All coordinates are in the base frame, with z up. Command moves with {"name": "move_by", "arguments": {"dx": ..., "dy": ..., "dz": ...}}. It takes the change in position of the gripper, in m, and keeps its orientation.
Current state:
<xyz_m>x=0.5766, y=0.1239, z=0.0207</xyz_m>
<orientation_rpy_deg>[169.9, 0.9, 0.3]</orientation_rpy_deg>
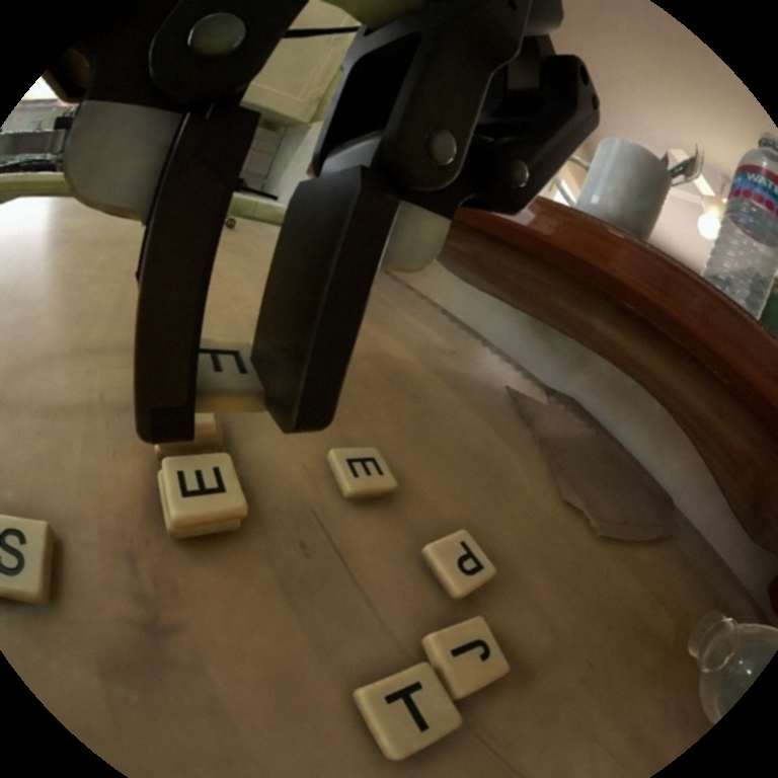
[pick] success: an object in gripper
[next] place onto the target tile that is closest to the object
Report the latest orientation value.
[169.9, 0.9, 0.3]
